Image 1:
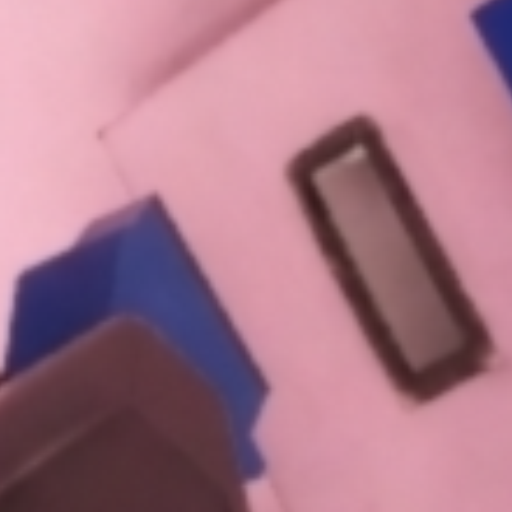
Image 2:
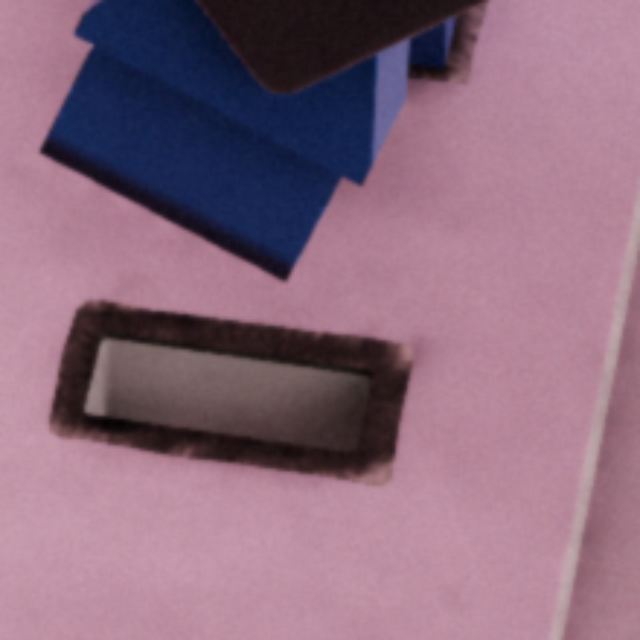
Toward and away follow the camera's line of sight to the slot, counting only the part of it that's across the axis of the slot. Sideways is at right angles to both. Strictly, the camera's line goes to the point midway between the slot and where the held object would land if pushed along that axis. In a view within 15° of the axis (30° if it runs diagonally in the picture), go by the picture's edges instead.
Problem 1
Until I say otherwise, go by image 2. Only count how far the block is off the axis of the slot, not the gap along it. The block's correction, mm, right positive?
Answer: 3.3 mm
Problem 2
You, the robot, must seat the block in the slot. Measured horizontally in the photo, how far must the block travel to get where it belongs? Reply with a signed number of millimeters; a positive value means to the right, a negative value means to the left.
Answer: +3.3 mm
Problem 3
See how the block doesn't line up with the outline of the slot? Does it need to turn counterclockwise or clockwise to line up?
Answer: counterclockwise
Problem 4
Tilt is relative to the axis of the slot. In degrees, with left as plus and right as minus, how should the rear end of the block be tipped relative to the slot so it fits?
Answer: +23°
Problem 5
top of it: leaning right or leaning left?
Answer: right
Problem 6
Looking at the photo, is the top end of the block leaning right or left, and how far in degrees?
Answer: Right, 23°
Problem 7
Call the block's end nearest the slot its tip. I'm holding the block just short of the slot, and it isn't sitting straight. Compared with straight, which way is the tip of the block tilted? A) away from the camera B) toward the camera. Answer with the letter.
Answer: B
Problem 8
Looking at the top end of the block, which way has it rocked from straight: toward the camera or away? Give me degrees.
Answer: Away from the camera, 14°
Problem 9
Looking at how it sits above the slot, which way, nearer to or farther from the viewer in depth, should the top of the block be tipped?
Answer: Toward the viewer
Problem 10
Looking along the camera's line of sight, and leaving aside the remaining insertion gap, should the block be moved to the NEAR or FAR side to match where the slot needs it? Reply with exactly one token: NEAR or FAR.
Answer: FAR
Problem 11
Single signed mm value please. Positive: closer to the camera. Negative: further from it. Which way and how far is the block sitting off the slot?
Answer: 0.8
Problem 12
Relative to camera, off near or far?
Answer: Near
